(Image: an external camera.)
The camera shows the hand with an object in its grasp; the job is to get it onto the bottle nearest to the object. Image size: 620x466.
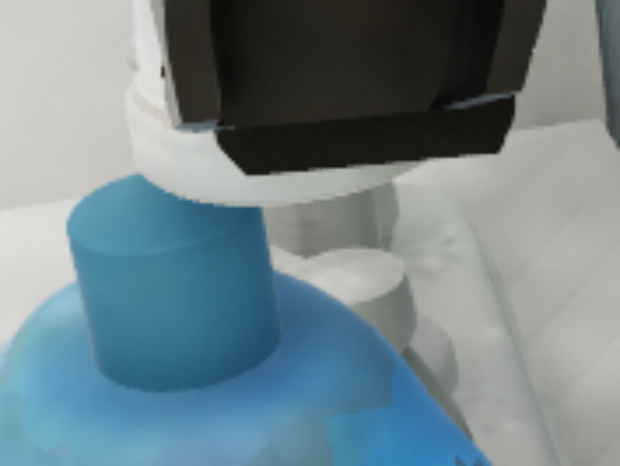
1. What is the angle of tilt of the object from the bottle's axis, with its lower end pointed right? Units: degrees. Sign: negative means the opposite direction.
-1

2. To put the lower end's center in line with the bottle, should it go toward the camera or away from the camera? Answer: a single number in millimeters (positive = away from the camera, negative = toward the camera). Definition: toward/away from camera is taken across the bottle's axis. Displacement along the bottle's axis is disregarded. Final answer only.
+1

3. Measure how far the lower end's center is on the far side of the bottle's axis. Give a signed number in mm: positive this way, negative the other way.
-1

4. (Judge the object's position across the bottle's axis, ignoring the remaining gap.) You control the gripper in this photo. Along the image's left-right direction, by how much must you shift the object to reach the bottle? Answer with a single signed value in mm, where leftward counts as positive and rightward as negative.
+11 mm

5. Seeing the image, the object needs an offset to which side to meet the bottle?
The left

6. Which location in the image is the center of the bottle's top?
(160, 203)

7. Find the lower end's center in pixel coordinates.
(296, 138)

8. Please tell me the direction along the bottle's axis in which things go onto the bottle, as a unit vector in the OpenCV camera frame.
[0.20, 0.93, 0.32]

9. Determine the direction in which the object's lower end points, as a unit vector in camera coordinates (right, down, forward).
[0.19, 0.93, 0.30]

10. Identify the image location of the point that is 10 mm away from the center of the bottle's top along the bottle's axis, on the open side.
(137, 86)

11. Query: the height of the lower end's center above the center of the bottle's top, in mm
4 mm

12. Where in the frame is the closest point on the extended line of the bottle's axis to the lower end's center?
(151, 158)

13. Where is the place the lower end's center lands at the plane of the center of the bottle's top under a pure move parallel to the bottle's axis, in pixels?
(303, 184)

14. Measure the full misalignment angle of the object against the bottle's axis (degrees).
1 degree
